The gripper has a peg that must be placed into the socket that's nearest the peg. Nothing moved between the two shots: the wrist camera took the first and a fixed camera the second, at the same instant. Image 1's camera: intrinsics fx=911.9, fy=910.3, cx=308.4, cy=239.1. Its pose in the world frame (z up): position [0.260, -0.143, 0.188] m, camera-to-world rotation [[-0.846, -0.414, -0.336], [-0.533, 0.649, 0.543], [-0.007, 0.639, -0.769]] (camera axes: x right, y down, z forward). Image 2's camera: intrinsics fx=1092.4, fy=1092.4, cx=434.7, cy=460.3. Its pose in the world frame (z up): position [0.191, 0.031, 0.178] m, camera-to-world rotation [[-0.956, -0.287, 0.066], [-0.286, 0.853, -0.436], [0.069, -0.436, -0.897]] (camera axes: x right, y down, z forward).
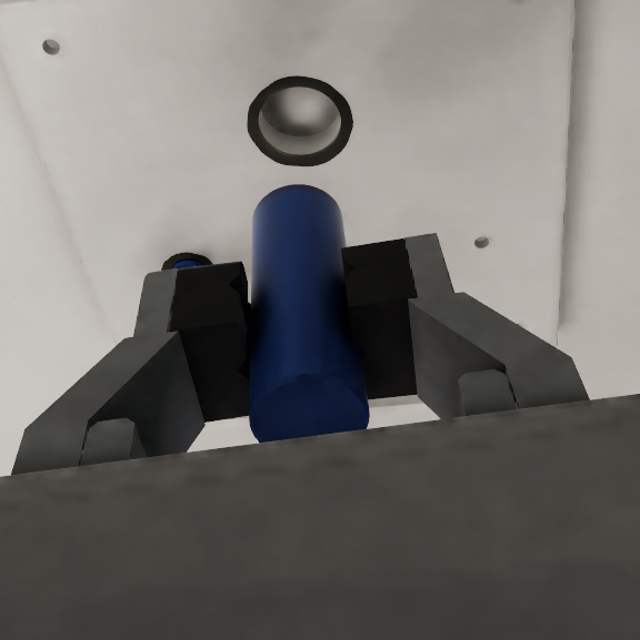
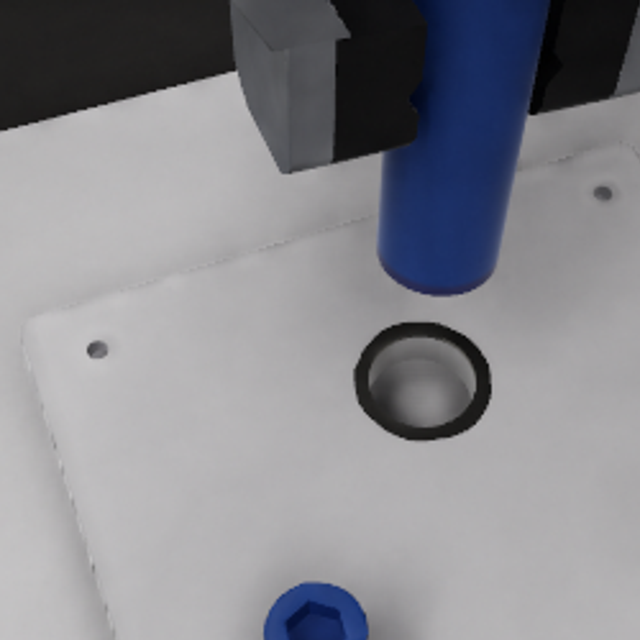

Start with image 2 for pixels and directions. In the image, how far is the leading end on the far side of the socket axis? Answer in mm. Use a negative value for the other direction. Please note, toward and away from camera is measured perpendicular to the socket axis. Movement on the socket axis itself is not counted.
0.2
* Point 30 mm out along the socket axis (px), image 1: x=297, y=212
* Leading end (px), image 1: x=297, y=221
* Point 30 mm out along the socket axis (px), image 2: x=435, y=267
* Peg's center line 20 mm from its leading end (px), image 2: x=453, y=133
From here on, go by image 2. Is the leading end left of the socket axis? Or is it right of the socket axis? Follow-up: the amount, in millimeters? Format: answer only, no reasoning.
0.0 mm
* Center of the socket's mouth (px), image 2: x=422, y=379
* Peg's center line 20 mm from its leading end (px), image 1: x=301, y=288
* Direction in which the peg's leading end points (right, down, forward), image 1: [-0.04, -0.56, 0.83]
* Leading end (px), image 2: x=437, y=252
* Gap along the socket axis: 33.1 mm
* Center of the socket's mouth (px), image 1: x=299, y=123
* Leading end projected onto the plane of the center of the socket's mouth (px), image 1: x=300, y=122
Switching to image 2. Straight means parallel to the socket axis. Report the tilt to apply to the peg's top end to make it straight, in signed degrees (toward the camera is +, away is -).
+6°
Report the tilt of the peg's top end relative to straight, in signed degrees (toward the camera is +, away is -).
-6°
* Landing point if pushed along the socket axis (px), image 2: x=422, y=378
